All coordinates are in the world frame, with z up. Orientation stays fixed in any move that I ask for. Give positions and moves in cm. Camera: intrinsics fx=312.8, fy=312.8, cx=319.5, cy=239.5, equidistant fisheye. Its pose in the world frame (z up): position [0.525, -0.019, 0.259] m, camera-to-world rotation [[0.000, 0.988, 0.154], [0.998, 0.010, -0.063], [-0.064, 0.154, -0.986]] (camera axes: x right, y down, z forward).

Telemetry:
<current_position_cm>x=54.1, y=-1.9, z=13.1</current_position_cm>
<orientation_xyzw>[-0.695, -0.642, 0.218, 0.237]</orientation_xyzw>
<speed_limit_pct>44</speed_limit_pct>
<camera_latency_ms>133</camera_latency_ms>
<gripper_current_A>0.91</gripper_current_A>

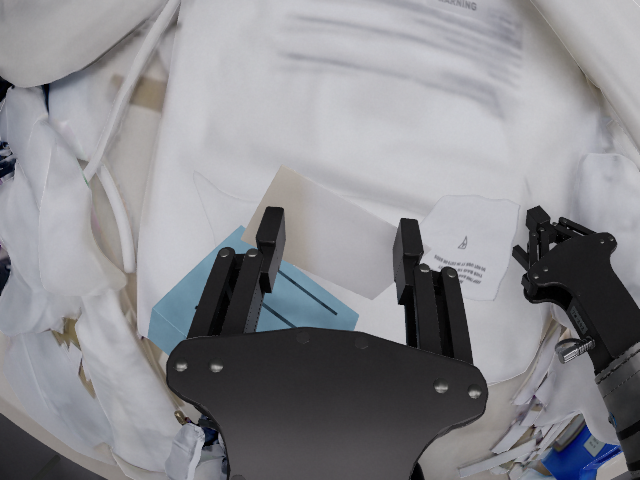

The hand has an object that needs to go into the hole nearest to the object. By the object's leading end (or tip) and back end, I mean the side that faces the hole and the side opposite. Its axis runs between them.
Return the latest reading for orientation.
[-0.695, -0.642, 0.218, 0.237]

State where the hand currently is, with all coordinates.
x=54.1, y=-1.9, z=13.1

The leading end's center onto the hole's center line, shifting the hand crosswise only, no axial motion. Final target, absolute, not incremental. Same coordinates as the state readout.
x=53.9, y=-1.7, z=12.5
